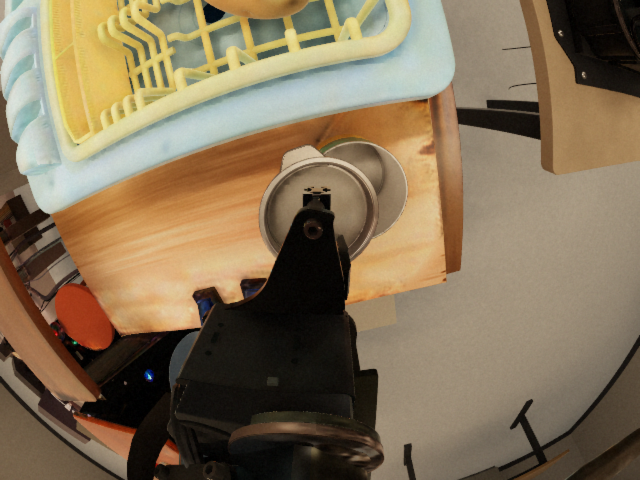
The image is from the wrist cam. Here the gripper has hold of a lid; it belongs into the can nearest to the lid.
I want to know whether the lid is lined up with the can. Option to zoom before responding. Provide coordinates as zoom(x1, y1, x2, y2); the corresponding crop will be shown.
zoom(140, 40, 420, 320)
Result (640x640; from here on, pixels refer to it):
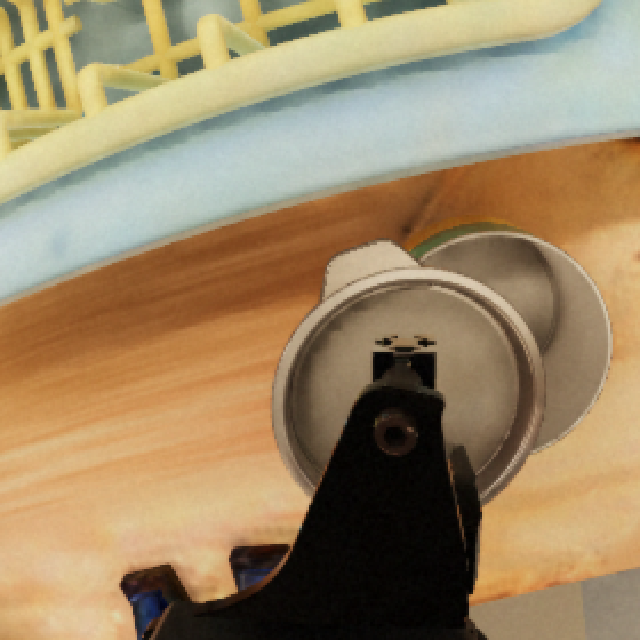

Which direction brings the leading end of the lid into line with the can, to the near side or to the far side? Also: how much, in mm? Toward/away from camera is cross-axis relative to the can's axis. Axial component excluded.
near side, 0.6 mm

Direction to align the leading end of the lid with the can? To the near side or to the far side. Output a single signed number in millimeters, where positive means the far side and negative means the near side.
-0.6

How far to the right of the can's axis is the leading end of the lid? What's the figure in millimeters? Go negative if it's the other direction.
-23.2

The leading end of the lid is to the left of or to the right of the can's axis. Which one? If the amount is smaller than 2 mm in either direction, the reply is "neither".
left

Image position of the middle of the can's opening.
(496, 353)

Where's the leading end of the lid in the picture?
(407, 396)

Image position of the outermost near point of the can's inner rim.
(467, 239)

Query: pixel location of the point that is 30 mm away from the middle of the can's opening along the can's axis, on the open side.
(518, 395)

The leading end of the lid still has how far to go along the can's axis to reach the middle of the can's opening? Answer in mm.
11.8 mm

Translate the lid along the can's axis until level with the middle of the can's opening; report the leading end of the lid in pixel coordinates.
(406, 380)

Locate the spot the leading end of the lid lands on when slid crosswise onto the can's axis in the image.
(504, 367)
